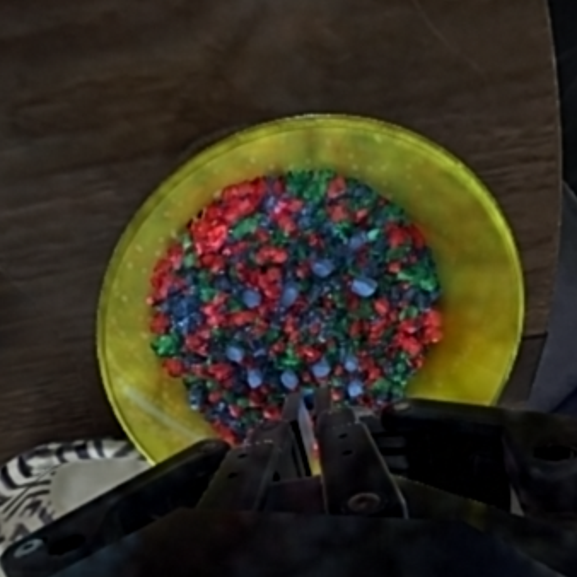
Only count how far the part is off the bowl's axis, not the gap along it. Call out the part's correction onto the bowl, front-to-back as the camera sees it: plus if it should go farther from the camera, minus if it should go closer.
-2 mm

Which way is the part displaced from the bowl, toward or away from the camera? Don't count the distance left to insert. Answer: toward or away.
away

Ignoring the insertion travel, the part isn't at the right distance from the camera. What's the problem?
It's too far from the camera.

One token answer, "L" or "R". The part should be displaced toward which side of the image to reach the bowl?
R

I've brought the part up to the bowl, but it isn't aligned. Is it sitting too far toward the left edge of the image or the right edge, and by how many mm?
The left edge, 7 mm

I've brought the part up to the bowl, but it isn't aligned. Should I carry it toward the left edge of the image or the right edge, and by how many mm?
The right edge, 7 mm
